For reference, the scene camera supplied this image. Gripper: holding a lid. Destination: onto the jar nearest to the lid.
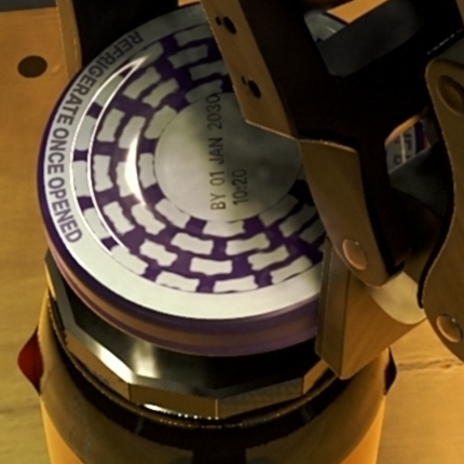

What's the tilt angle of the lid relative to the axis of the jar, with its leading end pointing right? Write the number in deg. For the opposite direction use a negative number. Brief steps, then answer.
Leading end at [233, 178]
10 mm back along its center line: [225, 147]
If it were straight, that would be at [234, 142]
The difference has a component of 8.3 px left
At about 6.04 px/mm, that's 8.3 / 6.04 = 1.4 mm
Its back end leans asin(1.4 / 10) = 8° that way, so its leading end points right
Final answer: 8
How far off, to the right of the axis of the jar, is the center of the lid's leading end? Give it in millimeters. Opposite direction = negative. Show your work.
Leading end at [233, 178], jar at [209, 252]
Gap along the axis ≈ 23.9 mm
Pushed straight on, it lands at [232, 255]
Its miss has a component of 22.5 px right
Scale that way ≈ 5.46 px/mm
Offset = 22.5 / 5.46 = 4.1 mm
Final answer: 4.1
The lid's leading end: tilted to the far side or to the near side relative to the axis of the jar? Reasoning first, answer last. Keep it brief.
Leading end at [233, 178]
10 mm back along its center line: [225, 147]
If it were straight, that would be at [234, 142]
The difference has a component of 4.7 px to the near side
At about 4.78 px/mm, that's 4.7 / 4.78 = 1.0 mm
Its back end leans asin(1.0 / 10) = 6° that way, so its leading end points to the far side
Final answer: far side
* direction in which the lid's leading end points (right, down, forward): [0.16, 0.50, 0.85]
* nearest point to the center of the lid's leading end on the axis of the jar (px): [209, 175]
